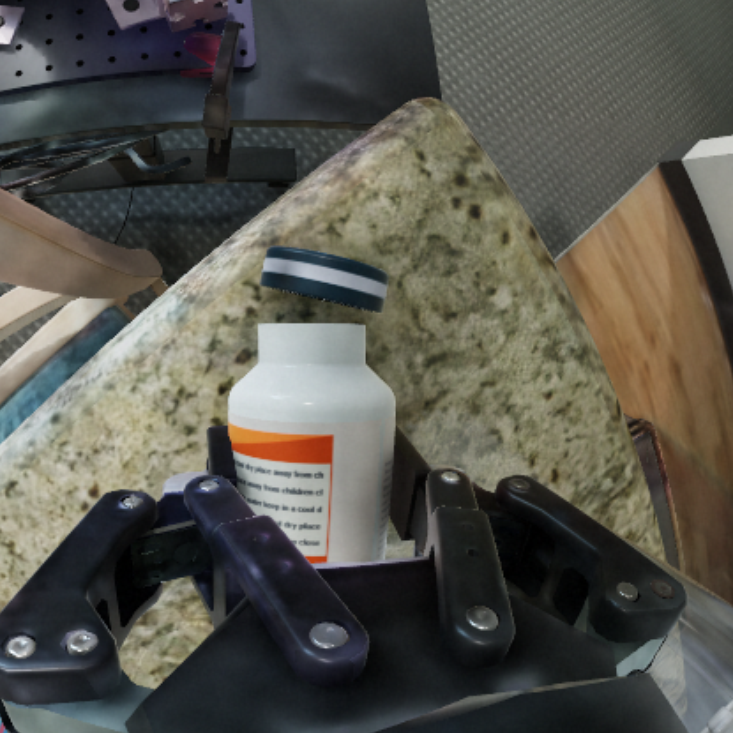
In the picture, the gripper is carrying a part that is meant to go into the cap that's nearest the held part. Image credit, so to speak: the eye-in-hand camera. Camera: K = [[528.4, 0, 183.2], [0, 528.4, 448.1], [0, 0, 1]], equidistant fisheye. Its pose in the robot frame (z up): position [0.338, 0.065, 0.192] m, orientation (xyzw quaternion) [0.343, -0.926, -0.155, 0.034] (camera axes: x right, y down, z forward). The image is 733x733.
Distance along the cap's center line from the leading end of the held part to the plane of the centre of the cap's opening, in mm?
8 mm
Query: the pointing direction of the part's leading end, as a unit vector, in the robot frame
[0.67, -0.74, -0.10]
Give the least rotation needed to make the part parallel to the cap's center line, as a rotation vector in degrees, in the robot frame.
[-5, -3, -12]
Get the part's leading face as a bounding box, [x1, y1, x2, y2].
[258, 323, 365, 325]
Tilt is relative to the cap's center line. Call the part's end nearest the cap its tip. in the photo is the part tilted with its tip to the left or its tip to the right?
left
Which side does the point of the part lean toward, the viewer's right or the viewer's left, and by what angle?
The viewer's left, 12.9°
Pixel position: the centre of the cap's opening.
(320, 299)
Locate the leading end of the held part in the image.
(311, 324)
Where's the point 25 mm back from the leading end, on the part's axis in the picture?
(312, 408)
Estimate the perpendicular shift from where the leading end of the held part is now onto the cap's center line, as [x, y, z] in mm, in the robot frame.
[-3.4, -1.9, -13.1]
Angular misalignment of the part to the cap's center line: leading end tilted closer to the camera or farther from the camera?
Farther
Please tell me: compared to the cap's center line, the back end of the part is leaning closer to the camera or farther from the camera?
Closer
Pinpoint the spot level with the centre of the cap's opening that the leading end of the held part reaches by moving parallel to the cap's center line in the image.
(317, 298)
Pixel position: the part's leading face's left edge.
(258, 324)
